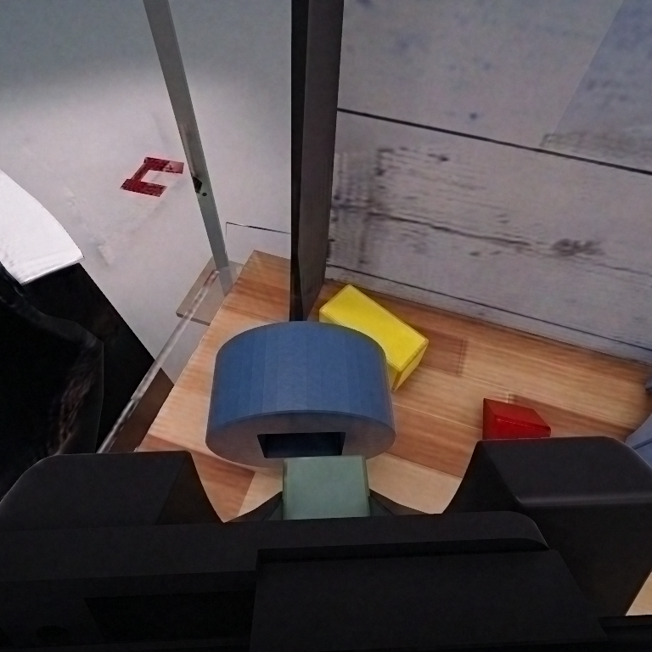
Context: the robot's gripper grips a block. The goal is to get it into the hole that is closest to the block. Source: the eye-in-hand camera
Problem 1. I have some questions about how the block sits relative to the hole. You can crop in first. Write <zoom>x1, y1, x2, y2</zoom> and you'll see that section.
<zoom>190, 350, 430, 590</zoom>
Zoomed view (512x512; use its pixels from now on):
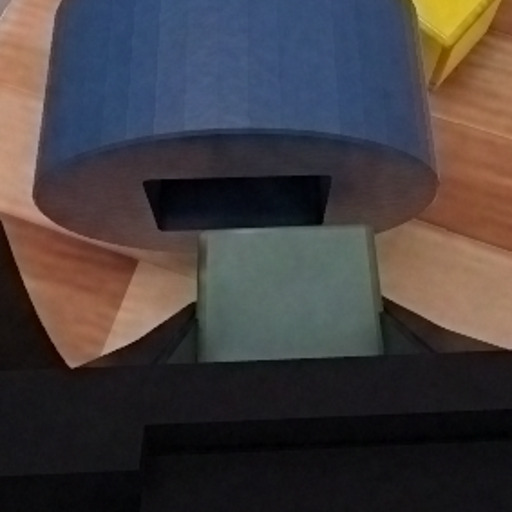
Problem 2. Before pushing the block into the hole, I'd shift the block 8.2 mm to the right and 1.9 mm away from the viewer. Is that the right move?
No. That move goes the wrong way. Tilt the block's back end 6.6° away from the viewer, pivoting on its leading end. Shift the block 8.2 mm to the left and 1.9 mm away from the viewer. Then guide it straight in.
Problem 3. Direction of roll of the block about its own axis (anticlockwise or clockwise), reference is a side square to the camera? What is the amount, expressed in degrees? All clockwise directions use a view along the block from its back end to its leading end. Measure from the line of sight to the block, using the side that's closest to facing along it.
1.7° clockwise
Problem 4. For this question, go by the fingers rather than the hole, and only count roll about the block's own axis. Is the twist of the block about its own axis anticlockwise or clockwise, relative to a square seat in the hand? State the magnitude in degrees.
0.9° clockwise
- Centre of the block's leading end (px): [284, 255]
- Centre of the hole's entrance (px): [239, 205]
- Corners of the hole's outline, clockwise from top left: [139, 179], [332, 174], [322, 226], [159, 231]
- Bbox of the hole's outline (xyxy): [139, 174, 332, 231]
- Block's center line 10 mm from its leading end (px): [286, 312]
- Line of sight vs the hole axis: 73.5°
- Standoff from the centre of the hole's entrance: 9.9 mm
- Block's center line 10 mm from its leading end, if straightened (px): [285, 314]
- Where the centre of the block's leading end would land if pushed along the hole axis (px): [282, 201]
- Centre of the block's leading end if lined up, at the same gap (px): [239, 259]
